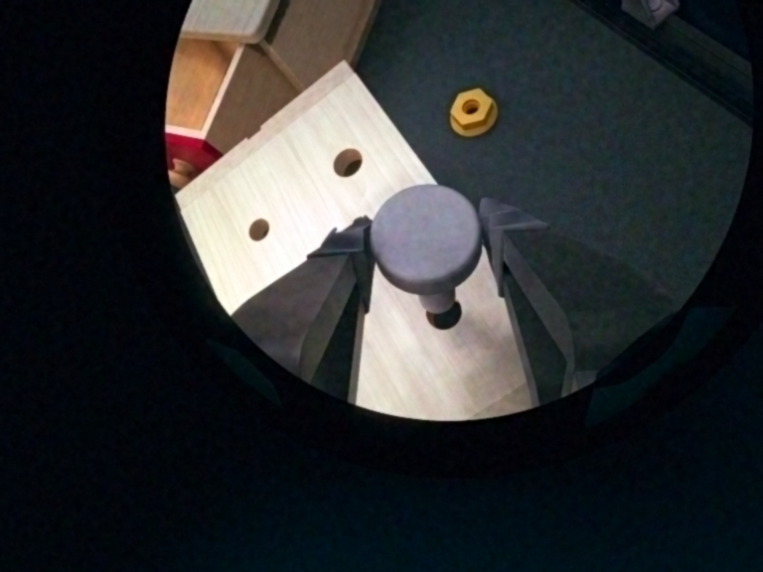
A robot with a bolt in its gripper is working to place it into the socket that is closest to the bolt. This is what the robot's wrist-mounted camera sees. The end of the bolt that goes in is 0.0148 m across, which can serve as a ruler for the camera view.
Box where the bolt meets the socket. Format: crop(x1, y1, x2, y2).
crop(370, 200, 500, 330)
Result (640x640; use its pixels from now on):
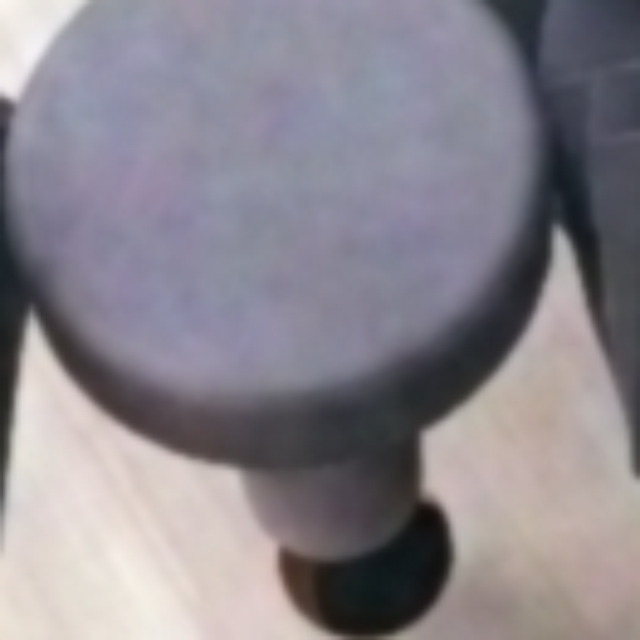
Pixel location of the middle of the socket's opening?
(364,552)
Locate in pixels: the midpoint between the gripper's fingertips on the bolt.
(271,79)
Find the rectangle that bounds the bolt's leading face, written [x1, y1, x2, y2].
[244, 395, 423, 562]
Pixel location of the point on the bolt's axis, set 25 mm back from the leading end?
(308,351)
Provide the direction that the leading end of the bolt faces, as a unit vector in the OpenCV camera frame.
[0.17, 0.38, 0.91]
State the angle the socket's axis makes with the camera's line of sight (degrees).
18.3
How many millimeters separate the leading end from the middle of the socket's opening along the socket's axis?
19.1 mm
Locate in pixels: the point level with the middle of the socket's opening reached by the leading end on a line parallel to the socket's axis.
(387,528)
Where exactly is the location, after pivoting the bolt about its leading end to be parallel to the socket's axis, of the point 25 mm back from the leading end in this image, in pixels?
(245,395)
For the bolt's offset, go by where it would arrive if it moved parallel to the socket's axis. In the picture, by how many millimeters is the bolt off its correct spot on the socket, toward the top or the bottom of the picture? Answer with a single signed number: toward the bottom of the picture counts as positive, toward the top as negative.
-2.0 mm
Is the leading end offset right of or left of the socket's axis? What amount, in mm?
2.1 mm right
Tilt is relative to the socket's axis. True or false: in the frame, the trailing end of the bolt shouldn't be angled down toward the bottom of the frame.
False
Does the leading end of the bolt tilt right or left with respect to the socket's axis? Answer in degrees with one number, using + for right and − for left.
-10.6
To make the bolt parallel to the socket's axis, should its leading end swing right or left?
Right
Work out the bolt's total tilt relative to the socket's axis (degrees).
12.6
